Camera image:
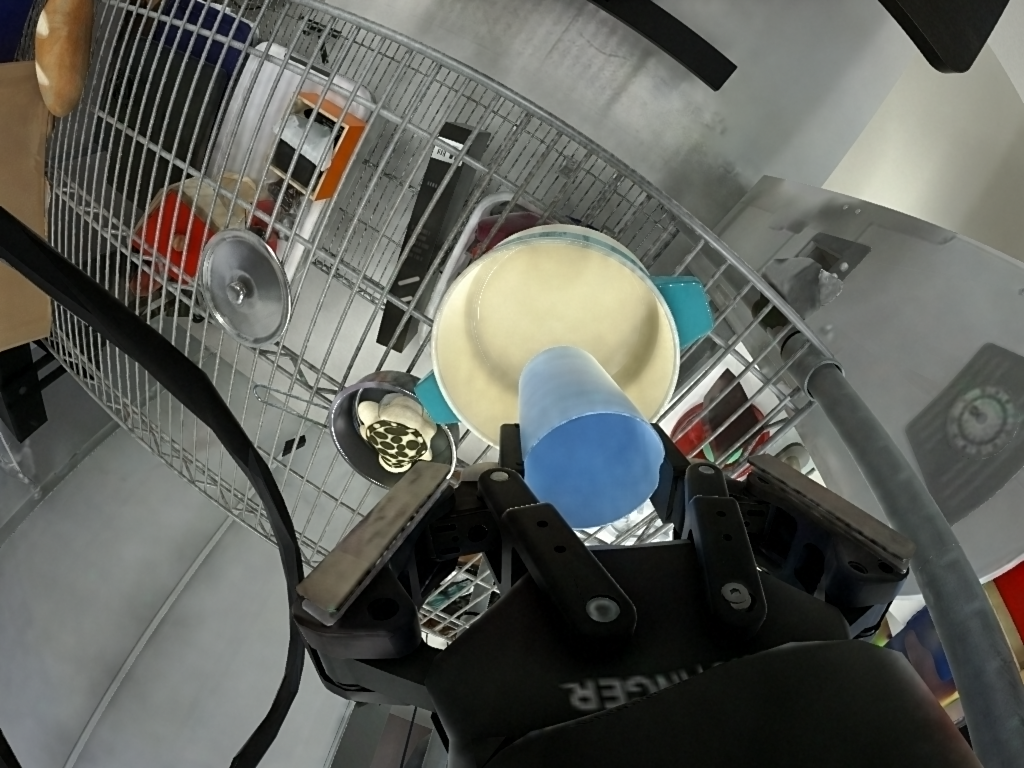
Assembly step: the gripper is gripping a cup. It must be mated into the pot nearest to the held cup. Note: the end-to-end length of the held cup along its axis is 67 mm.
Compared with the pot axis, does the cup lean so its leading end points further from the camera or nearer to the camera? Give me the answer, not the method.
further
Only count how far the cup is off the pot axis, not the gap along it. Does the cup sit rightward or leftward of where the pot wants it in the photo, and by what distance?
Rightward, 5.0 mm
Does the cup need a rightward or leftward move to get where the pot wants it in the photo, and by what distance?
Leftward, 5.0 mm
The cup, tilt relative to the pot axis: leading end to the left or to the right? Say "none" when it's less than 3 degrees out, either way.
left
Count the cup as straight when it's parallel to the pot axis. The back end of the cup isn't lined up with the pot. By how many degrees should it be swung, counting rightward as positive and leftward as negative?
-13°
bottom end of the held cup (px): [560, 383]
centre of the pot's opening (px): [552, 365]
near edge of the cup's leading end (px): [566, 344]
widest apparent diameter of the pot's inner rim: 241 px
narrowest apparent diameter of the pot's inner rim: 215 px
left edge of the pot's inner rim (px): [434, 346]
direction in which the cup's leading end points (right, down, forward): [-0.07, -0.45, 0.89]
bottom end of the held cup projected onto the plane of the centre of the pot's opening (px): [563, 364]
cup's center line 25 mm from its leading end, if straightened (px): [555, 415]
